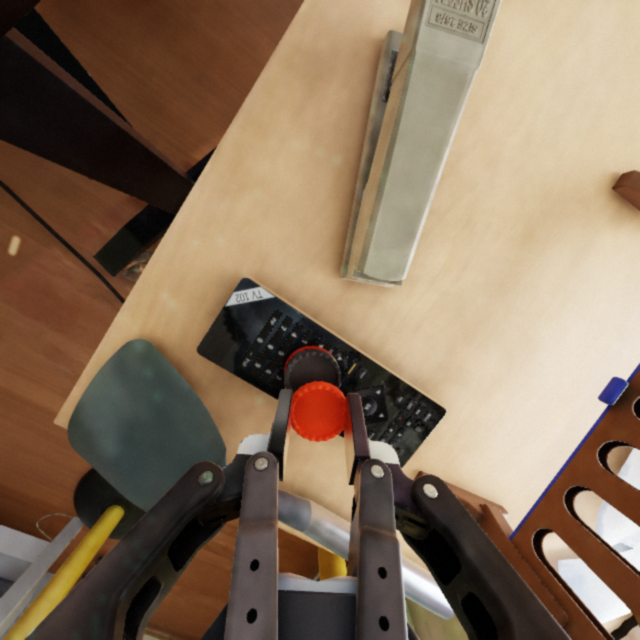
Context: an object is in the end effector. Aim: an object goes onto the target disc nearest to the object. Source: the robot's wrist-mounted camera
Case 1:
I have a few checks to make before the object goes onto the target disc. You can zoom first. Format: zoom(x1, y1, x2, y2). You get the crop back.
zoom(230, 300, 420, 490)
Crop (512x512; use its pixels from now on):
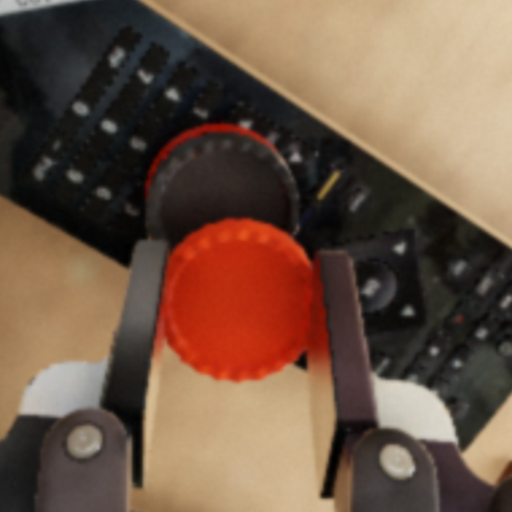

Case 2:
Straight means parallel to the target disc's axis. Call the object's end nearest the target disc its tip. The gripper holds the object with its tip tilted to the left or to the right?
The tip is tilted to the right.

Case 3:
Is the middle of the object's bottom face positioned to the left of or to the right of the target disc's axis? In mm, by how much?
right, 1 mm

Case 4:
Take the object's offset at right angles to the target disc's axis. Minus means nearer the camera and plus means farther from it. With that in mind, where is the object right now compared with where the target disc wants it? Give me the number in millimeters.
+16 mm
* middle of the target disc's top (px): [223, 213]
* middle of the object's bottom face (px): [238, 292]
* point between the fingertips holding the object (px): [240, 278]
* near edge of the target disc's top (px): [212, 140]
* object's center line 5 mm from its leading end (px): [238, 304]
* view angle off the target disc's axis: 25 degrees
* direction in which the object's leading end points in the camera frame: [-0.01, -0.14, 0.99]
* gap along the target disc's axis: 5 mm
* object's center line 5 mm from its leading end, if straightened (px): [240, 305]
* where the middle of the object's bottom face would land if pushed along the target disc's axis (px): [236, 280]
